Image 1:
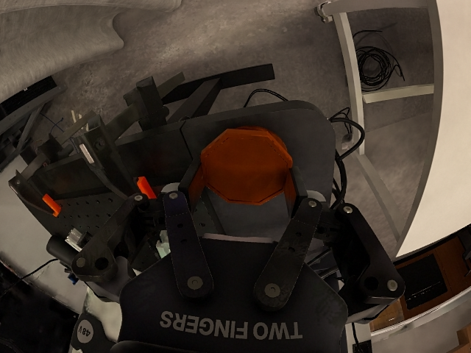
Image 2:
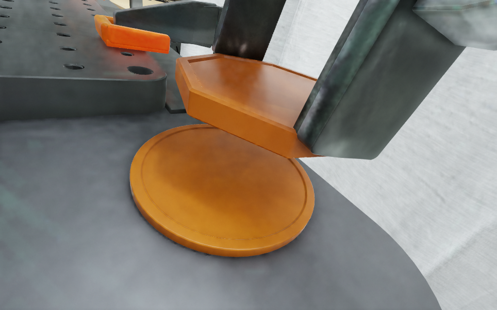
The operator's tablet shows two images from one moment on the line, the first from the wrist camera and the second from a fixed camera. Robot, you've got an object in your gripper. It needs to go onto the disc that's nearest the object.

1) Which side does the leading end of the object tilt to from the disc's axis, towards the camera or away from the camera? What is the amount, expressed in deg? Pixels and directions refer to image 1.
0.1° towards
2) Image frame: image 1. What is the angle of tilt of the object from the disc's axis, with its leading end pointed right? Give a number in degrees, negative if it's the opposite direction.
0.9
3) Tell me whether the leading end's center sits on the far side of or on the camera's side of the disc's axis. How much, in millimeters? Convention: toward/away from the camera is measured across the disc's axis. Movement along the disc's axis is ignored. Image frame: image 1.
12.2 mm to the camera's side
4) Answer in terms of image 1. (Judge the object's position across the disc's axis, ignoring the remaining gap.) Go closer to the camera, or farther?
Farther.
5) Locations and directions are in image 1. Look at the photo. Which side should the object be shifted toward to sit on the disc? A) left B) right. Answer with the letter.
B
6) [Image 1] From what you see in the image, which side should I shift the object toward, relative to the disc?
The right
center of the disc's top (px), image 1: x=250, y=162
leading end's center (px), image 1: x=245, y=168
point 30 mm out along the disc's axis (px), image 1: x=249, y=185
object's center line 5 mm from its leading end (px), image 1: x=245, y=172
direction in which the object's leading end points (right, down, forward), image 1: [0.09, -0.63, 0.77]
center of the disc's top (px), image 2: x=229, y=167
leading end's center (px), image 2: x=273, y=103
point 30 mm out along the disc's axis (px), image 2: x=249, y=90
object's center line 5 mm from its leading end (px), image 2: x=278, y=89
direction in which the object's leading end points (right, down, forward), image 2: [-0.24, 0.81, 0.54]
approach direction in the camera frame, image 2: [-0.24, 0.80, 0.55]
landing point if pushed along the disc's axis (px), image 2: x=254, y=160
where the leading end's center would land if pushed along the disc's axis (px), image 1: x=247, y=150
